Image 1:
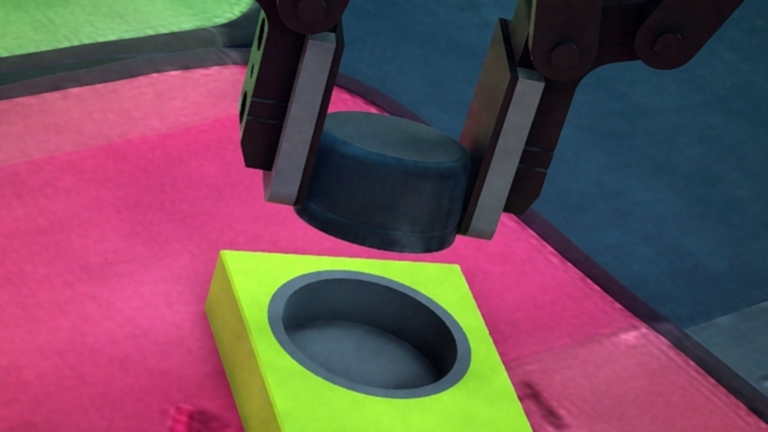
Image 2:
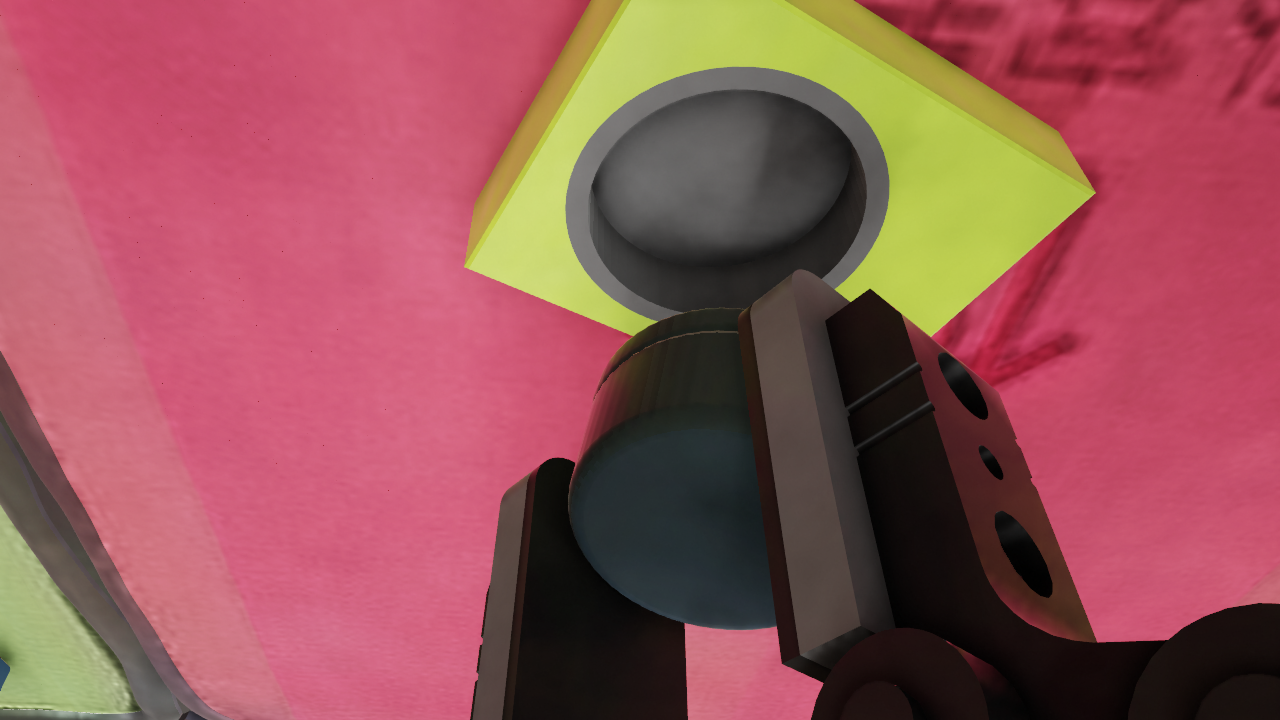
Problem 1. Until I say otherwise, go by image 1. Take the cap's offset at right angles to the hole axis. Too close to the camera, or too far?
Too close.

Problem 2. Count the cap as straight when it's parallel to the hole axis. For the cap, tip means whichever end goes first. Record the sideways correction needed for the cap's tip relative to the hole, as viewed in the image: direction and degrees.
Left, 3°

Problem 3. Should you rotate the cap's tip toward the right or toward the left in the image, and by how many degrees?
Toward the left, 3°

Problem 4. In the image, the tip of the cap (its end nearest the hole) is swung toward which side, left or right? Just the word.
right

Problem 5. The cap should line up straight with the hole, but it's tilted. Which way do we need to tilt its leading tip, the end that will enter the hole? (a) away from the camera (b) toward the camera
a

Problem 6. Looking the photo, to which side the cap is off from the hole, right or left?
Left
